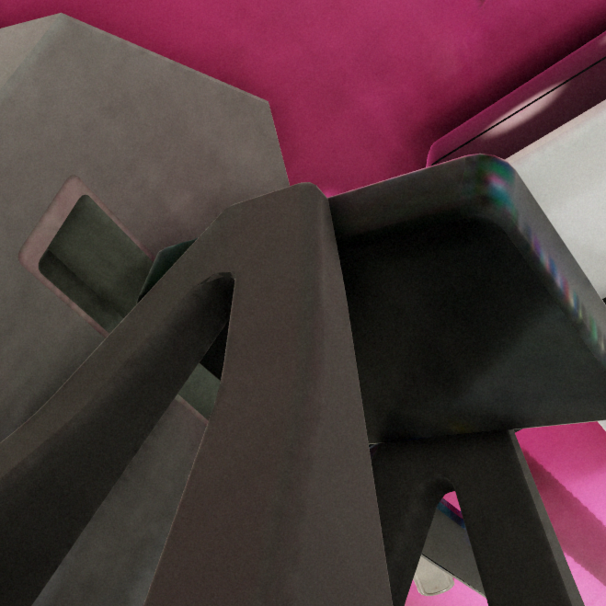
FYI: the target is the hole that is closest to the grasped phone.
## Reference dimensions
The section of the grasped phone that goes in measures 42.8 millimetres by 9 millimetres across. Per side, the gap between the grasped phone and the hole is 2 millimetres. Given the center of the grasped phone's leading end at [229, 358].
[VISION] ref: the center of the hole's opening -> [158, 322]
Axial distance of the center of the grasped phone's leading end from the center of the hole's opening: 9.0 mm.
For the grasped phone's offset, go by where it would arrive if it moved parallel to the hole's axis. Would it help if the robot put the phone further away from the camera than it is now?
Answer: No
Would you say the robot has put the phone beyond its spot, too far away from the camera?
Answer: Yes
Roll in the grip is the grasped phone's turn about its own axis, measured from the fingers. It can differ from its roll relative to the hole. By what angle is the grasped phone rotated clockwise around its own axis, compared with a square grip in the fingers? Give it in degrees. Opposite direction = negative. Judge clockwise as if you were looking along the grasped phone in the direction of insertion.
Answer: 1
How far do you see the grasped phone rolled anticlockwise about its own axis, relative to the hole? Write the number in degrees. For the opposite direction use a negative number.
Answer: -1
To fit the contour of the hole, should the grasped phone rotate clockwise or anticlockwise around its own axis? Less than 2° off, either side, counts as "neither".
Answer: neither
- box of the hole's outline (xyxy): [34, 190, 252, 433]
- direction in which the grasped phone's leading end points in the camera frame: [-0.81, 0.27, 0.53]
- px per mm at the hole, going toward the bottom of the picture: 6.7
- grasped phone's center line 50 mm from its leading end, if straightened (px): [557, 384]
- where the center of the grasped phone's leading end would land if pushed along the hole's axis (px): [185, 355]
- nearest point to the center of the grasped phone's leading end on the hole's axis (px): [203, 324]
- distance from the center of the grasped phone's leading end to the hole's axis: 8 mm
